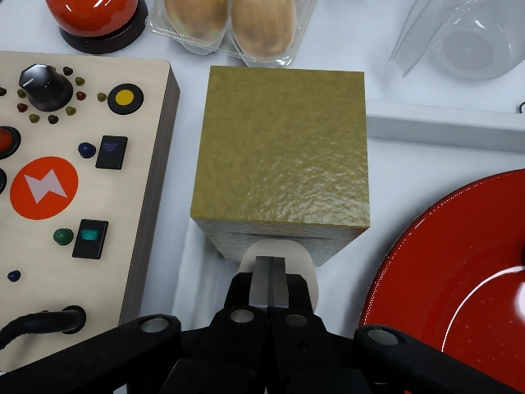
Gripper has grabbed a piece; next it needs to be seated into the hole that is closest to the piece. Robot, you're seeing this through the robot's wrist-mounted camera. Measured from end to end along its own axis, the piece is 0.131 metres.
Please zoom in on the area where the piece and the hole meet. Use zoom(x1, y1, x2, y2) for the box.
zoom(200, 190, 340, 330)
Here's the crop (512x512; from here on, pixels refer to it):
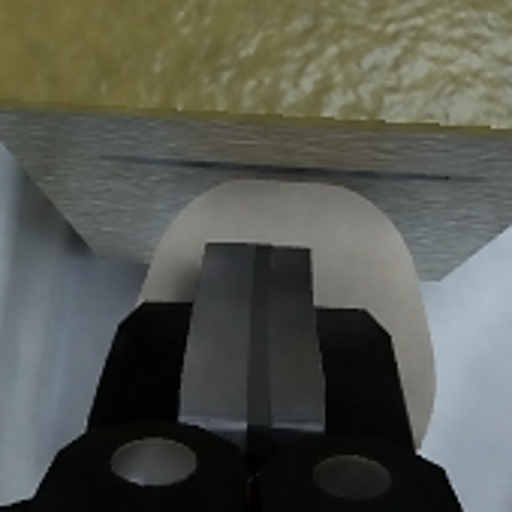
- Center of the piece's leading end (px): (289, 182)
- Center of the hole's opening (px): (289, 170)
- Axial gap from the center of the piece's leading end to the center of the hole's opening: 0.1 mm
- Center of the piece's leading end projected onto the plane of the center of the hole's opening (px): (289, 181)
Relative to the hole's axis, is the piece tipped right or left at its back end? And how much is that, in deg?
1 deg left
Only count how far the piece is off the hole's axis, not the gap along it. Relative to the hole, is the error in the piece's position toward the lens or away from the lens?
Away from the lens
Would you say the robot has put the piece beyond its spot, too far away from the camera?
Yes
